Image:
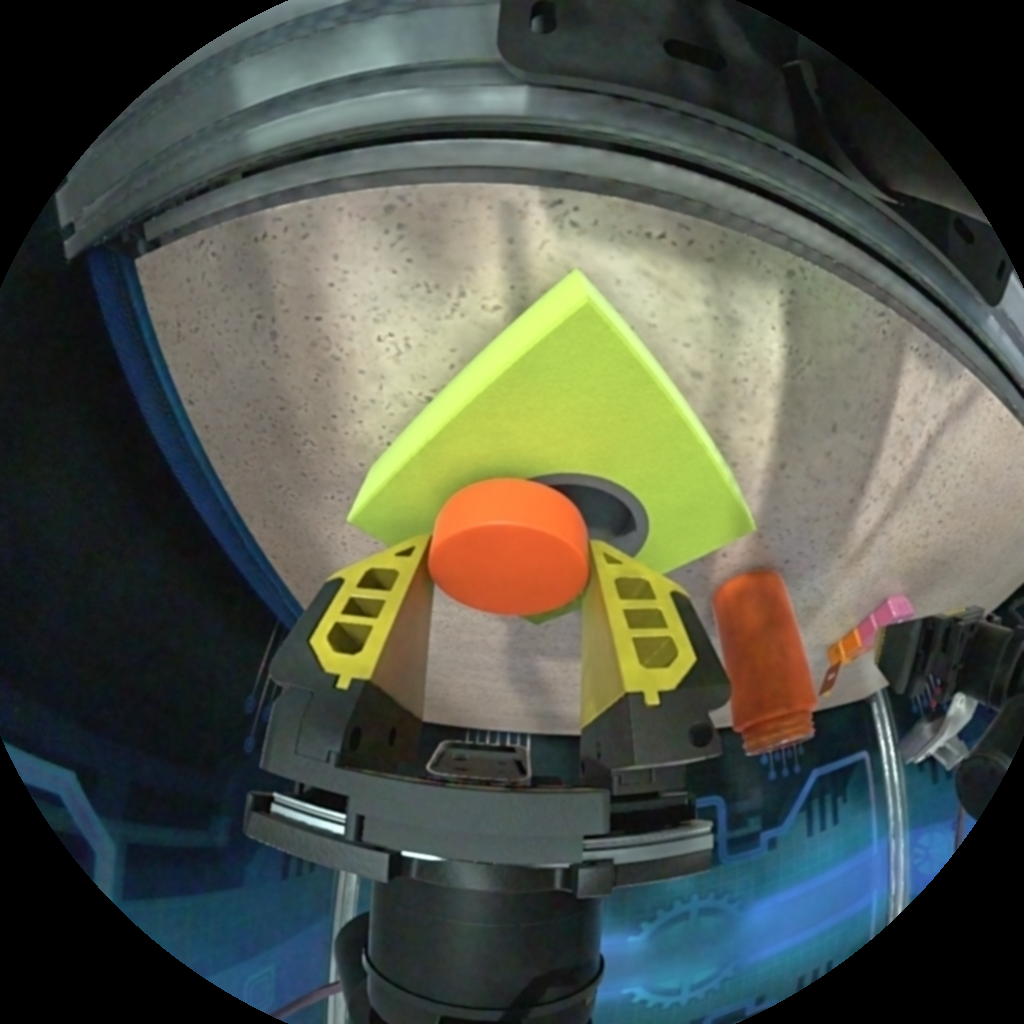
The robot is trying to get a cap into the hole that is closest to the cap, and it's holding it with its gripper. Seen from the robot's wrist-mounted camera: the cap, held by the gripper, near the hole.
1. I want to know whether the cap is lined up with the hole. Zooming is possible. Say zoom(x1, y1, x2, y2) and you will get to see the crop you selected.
zoom(290, 210, 740, 660)
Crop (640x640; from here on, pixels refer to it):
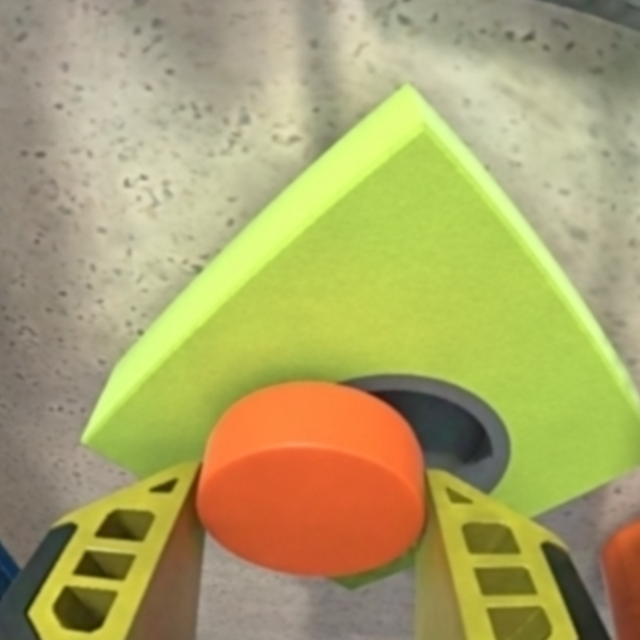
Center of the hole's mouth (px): (391,464)
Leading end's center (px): (314,460)
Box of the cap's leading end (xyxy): [212, 381, 419, 519]
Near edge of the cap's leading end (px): (311,381)
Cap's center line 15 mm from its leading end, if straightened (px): (309,512)
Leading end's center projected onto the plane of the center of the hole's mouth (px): (316,445)

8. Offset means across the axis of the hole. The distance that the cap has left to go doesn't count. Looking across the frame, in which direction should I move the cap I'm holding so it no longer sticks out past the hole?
To the right.

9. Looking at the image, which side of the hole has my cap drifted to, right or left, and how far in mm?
Left, 18.8 mm

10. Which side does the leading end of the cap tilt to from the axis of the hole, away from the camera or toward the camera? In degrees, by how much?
Away, 1.4°

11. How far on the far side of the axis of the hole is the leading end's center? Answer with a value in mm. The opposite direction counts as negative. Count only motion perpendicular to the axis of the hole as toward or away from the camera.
-6.5

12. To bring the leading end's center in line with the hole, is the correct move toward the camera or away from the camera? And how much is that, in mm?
Away, 6.5 mm
